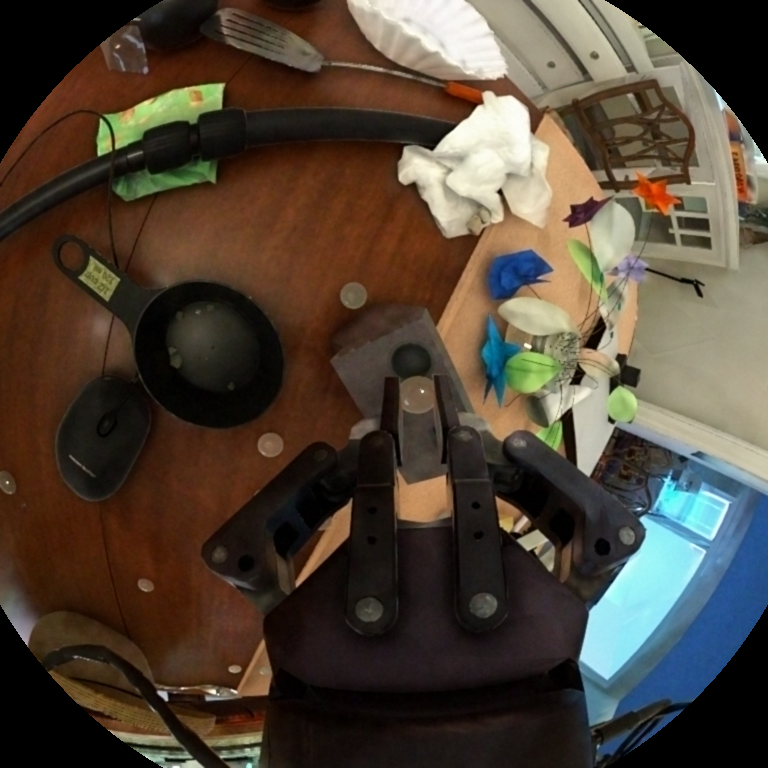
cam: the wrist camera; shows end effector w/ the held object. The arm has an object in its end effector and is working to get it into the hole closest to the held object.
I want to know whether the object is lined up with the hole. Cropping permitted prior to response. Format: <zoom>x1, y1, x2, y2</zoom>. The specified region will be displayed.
<zoom>370, 320, 480, 430</zoom>
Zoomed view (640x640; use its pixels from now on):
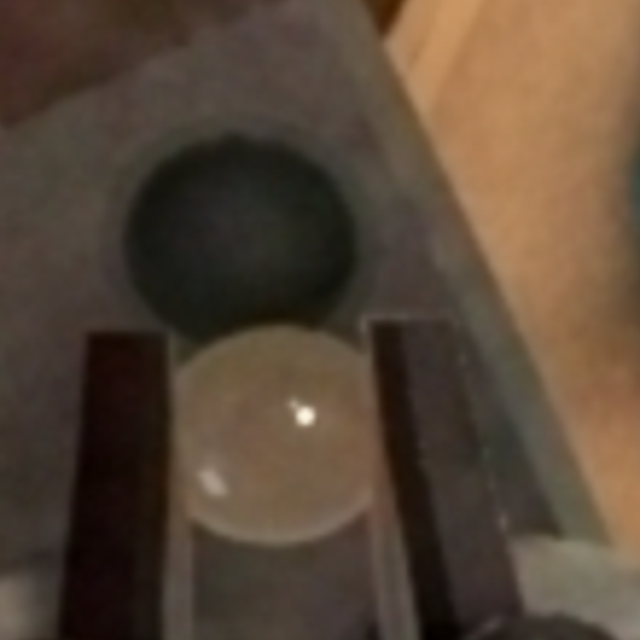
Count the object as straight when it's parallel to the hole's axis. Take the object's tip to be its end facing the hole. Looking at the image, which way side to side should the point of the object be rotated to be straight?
Right
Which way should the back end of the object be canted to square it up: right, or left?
It should be canted left.
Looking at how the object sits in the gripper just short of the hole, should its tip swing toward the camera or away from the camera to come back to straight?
Its tip should swing 6° away from the camera.
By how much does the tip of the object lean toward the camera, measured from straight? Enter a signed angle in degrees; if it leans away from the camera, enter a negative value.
6°
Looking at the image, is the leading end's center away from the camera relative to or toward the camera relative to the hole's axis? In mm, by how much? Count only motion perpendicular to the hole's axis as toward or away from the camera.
Away, 4.4 mm
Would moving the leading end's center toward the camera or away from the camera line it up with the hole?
Toward
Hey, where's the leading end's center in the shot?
(274, 408)
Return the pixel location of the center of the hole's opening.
(239, 246)
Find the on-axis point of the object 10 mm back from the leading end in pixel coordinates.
(278, 484)
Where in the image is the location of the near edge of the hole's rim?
(268, 137)
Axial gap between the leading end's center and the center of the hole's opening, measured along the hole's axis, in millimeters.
20.1 mm
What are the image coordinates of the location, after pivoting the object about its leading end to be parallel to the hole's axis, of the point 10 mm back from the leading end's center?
(260, 468)
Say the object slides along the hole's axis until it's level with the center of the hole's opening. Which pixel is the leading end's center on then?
(298, 308)
